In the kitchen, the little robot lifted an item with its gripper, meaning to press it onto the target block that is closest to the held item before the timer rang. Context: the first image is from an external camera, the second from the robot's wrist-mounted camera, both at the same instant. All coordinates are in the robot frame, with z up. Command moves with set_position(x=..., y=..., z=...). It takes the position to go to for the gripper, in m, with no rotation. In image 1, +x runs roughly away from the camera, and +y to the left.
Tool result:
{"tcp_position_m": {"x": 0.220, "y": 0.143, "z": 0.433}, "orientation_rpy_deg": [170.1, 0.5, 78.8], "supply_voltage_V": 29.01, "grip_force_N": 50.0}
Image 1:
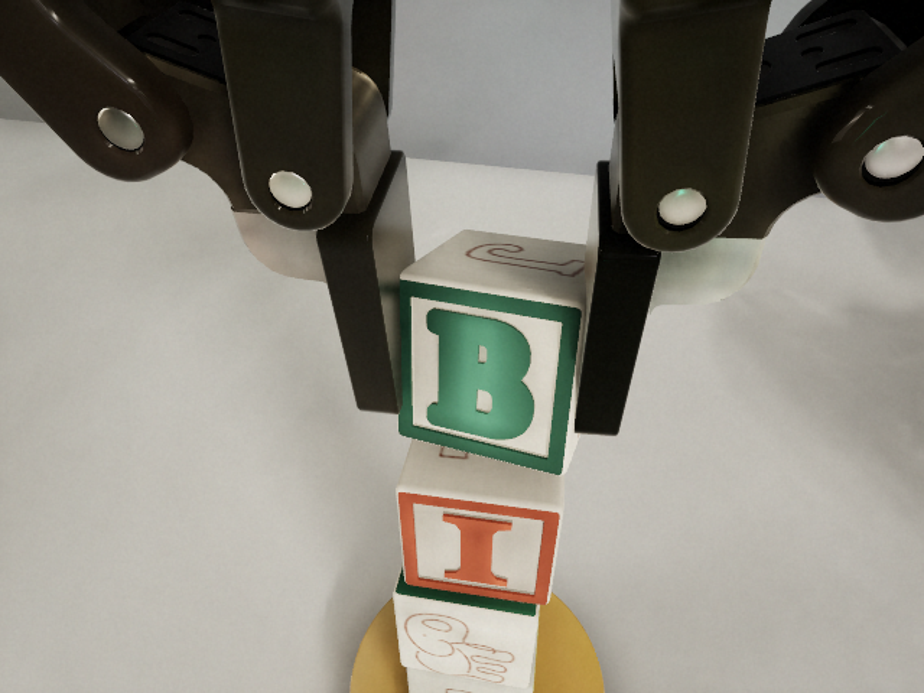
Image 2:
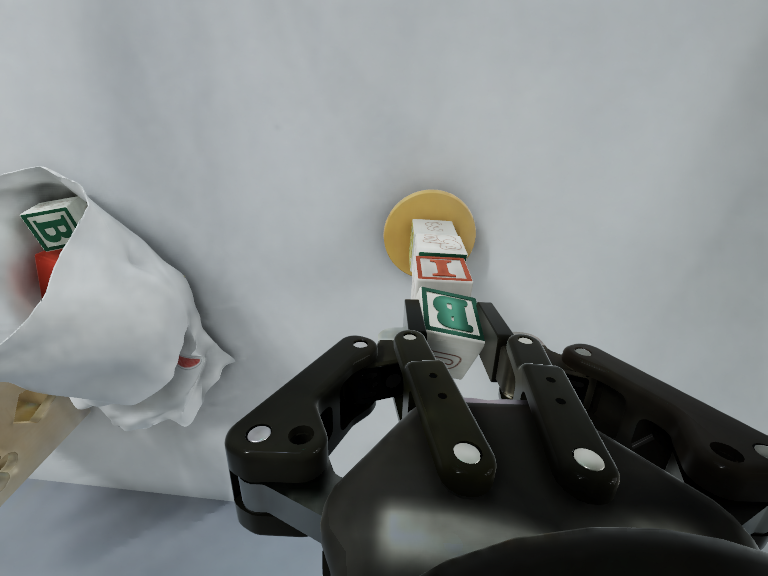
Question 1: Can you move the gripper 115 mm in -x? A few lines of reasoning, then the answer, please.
Now at {"x": 0.220, "y": 0.143, "z": 0.433}
Move by {"x": -0.115, "y": 0.000, "z": 0.000}
x: 0.220 - 0.115 = 0.105
y: 0.143 + 0.000 = 0.143
z: 0.433 + 0.000 = 0.433
=> set_position(x=0.105, y=0.143, z=0.433)
